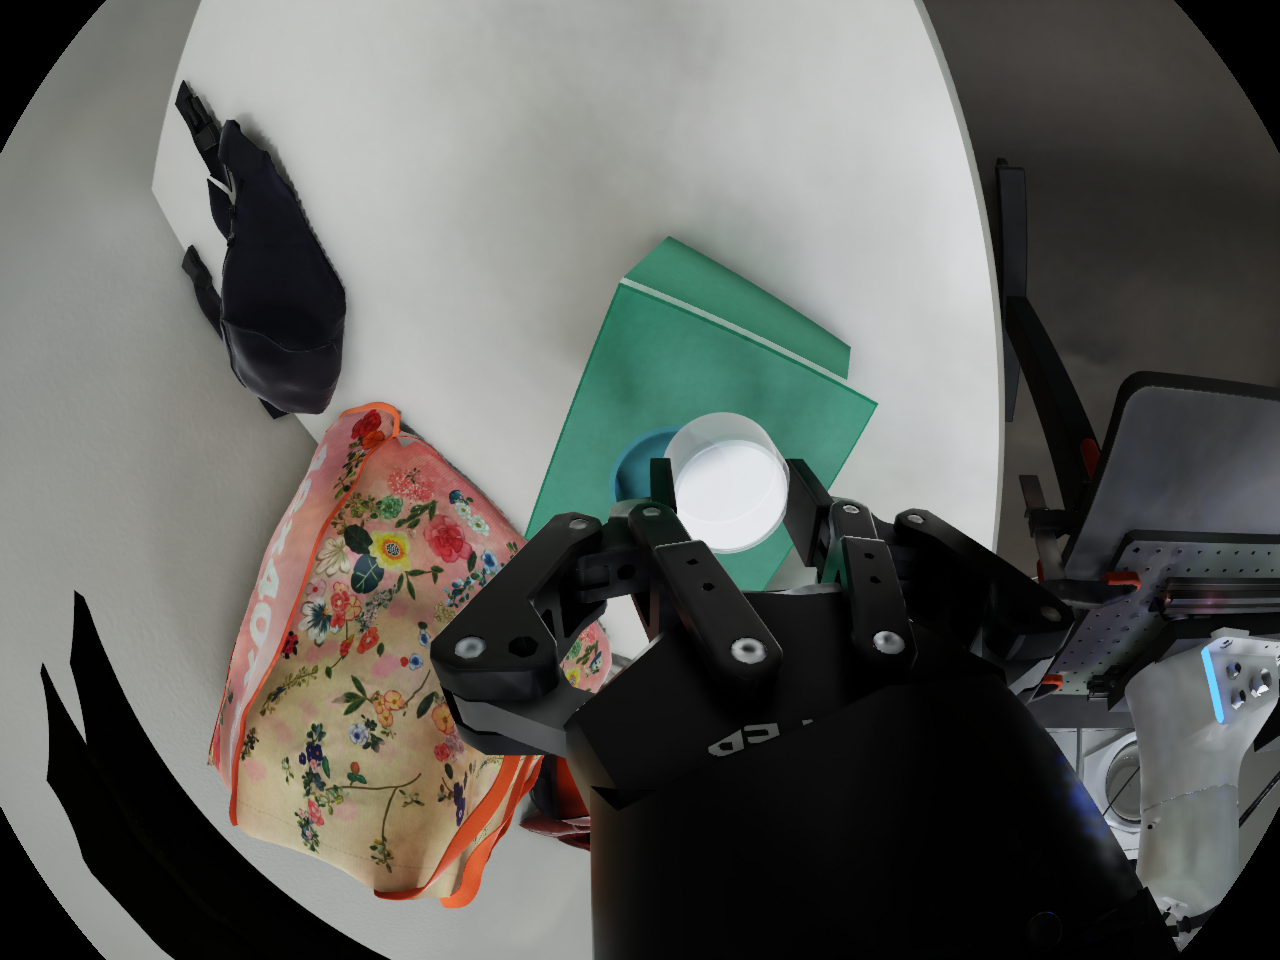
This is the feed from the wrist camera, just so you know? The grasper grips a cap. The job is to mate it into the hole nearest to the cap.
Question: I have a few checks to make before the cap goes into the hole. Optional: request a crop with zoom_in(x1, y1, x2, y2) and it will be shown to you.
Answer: zoom_in(540, 290, 910, 660)
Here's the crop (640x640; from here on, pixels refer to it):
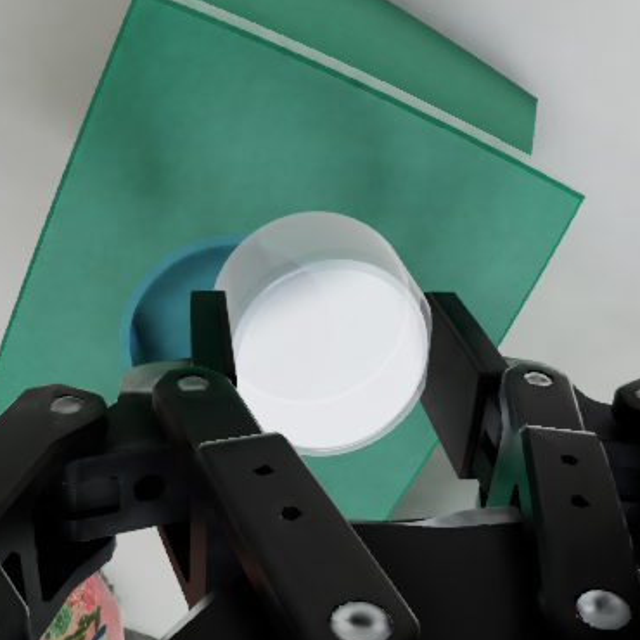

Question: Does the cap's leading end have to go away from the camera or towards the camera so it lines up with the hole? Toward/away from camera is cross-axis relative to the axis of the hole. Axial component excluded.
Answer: Away

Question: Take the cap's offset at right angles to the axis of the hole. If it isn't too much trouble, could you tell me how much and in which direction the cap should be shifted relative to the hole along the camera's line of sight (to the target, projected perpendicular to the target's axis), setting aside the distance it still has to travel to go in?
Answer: 5.0 mm away from the camera

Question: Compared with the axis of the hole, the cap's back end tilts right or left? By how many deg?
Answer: Right, 1.2°

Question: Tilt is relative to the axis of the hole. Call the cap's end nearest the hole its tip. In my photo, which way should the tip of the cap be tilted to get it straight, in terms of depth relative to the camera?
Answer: Toward the camera

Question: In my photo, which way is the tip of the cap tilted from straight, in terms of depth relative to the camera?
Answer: Away from the camera

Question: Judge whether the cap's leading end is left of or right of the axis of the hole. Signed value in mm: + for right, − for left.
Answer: 19.0
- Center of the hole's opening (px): (231, 341)
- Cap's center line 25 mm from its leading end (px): (329, 357)
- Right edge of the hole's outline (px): (333, 319)
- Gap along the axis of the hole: 3.7 mm
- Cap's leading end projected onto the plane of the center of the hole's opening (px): (308, 304)
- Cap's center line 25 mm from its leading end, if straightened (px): (328, 366)
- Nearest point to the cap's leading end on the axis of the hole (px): (232, 349)
